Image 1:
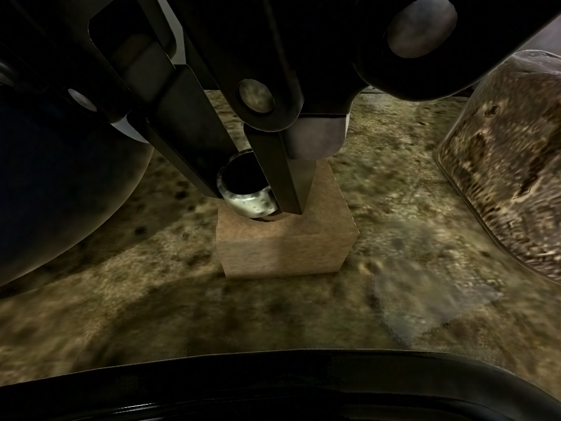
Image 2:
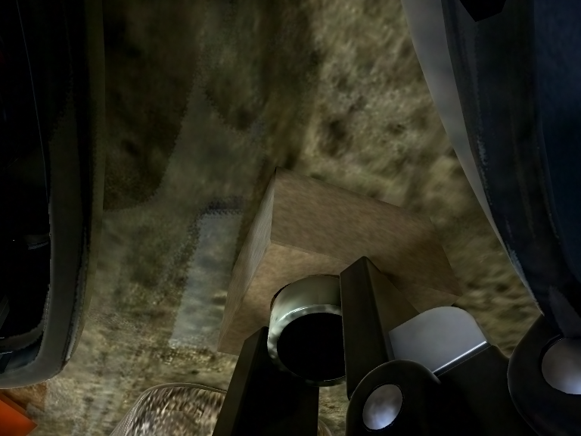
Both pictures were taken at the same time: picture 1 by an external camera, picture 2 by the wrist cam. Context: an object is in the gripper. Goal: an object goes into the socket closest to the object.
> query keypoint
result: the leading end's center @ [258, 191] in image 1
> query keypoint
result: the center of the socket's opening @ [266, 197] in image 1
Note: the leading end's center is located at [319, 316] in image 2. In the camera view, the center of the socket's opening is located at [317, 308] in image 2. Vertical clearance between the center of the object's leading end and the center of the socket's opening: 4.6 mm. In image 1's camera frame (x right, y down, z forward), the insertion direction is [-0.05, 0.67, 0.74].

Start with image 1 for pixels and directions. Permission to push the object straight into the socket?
No. Tilt the object's back end 14 degrees right and 7 degrees farther from the camera, pivoting on its leading end. Shift the object 3 mm right and 1 mm farther from the camera. Then push it straight in.
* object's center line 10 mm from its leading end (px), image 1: [250, 172]
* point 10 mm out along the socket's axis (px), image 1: [266, 177]
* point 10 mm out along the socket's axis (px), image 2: [318, 343]
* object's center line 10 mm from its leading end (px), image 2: [321, 346]
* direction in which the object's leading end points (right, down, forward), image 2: [0.03, -0.41, 0.91]
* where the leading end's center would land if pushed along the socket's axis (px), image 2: [318, 300]
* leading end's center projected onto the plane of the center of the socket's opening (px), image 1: [258, 199]
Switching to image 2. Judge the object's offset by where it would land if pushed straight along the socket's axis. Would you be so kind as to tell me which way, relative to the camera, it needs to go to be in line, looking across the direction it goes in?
Away from the camera
